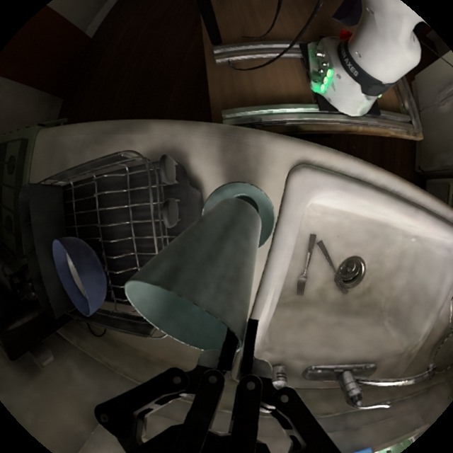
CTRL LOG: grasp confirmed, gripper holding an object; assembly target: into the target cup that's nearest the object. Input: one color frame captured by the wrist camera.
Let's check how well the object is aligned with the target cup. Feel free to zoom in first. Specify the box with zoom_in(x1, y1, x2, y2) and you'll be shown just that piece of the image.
zoom_in(100, 110, 370, 380)
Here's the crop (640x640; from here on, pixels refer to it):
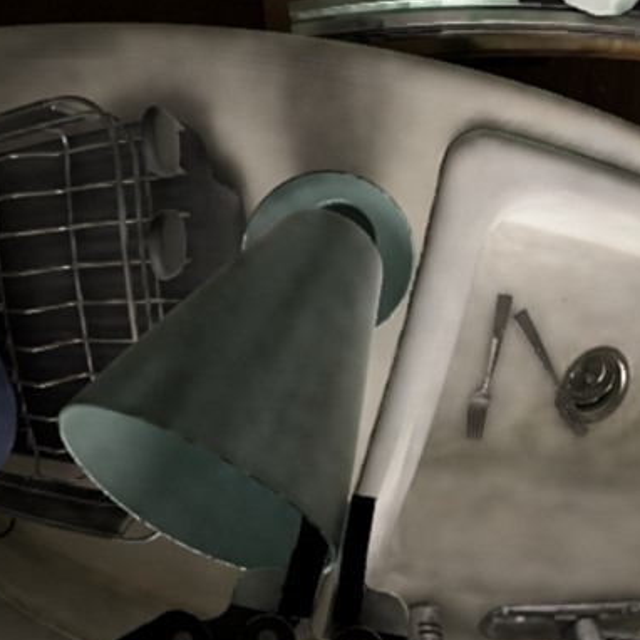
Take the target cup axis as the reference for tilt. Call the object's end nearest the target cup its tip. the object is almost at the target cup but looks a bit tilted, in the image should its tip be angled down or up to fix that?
its tip should be angled down.
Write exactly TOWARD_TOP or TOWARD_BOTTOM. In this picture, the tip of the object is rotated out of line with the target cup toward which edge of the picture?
TOWARD_TOP
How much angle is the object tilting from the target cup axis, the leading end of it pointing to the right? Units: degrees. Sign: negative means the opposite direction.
13
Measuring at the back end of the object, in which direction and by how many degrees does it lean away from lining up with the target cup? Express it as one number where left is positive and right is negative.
+13°
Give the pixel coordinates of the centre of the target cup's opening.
(327, 258)
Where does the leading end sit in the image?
(322, 261)
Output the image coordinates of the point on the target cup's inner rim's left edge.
(243, 257)
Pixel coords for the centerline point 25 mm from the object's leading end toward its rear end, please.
(304, 293)
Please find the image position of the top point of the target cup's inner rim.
(327, 172)
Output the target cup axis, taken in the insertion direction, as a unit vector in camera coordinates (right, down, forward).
[0.13, -0.15, 0.98]
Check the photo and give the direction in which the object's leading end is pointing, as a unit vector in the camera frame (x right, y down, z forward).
[0.34, -0.56, 0.75]
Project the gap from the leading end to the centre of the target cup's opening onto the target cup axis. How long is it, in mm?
Hard to tell when looking along the axis: roughly 10 to 35 mm. A look from the side would settle it.
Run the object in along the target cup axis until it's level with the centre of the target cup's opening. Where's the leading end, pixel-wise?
(325, 256)
